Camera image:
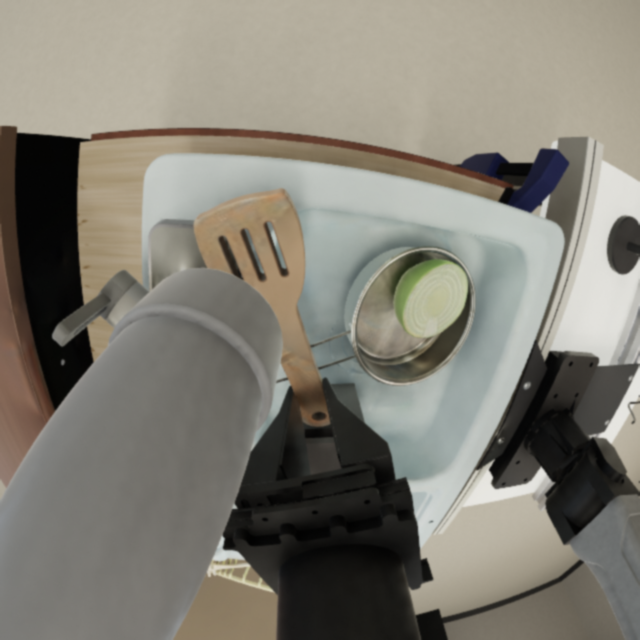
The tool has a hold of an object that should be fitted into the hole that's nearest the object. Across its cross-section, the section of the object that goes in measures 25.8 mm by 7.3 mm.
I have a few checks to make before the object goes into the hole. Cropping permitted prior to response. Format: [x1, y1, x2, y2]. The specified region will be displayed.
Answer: [230, 270, 410, 450]
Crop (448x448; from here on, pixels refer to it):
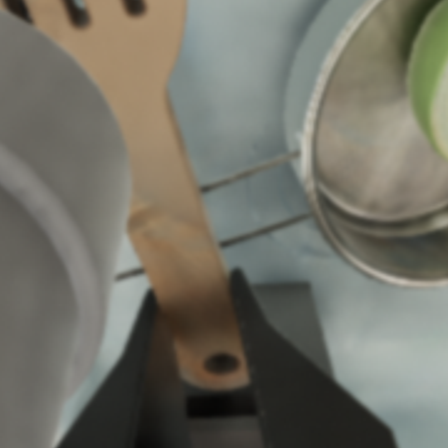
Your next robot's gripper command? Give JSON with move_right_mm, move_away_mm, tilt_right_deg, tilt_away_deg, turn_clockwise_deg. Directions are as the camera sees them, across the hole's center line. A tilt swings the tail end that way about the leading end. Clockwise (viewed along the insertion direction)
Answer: {"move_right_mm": 1.1, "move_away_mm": -4.8, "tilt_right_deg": 13, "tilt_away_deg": 16, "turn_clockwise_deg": -1}
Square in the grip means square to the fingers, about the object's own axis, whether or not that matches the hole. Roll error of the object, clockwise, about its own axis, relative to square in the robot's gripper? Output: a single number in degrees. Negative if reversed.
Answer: 3
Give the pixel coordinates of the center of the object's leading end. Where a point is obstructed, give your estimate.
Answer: (232, 378)
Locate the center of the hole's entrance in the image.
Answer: (235, 405)
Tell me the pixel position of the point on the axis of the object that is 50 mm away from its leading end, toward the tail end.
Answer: (186, 266)
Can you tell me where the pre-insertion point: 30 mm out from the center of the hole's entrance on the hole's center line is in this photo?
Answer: (236, 321)
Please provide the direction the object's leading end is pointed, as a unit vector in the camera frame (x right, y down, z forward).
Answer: [0.22, 0.75, 0.62]
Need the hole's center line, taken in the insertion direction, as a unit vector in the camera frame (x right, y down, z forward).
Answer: [0.00, 0.92, 0.40]
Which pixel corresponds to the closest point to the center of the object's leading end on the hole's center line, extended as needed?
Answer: (235, 390)
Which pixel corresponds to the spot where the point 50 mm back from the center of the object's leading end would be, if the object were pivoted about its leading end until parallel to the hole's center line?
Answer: (233, 225)
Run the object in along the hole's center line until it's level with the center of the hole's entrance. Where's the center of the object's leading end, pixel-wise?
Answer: (232, 393)
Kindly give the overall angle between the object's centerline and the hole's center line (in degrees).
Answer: 21 degrees
